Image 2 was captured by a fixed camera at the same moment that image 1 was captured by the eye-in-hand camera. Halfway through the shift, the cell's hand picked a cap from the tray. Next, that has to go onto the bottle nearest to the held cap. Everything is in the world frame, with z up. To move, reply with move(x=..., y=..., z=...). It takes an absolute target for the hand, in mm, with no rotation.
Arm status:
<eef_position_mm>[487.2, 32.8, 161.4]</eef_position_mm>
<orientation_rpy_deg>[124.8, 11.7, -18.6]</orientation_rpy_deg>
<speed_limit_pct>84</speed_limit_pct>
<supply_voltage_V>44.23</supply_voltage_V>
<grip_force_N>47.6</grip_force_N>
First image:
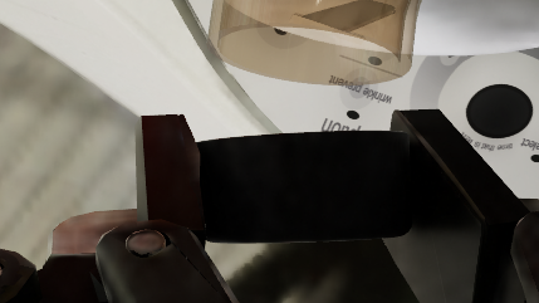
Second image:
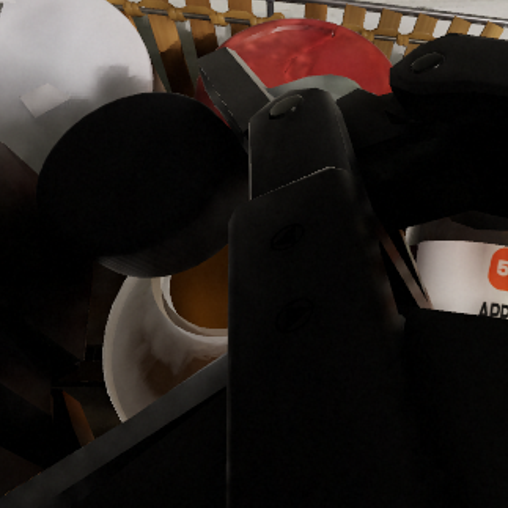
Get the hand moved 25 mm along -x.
move(x=462.2, y=32.8, z=161.4)
